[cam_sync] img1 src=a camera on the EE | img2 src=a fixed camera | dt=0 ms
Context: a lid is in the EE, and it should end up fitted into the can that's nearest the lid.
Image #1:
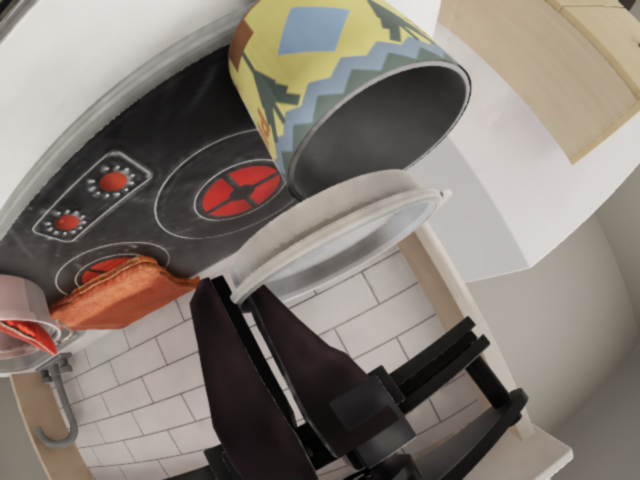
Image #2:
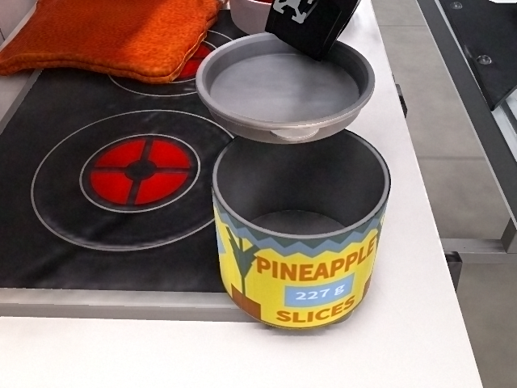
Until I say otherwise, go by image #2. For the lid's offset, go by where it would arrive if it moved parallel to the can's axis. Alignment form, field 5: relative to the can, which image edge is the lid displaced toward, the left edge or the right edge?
Left edge
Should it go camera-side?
Yes.
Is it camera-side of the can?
No.
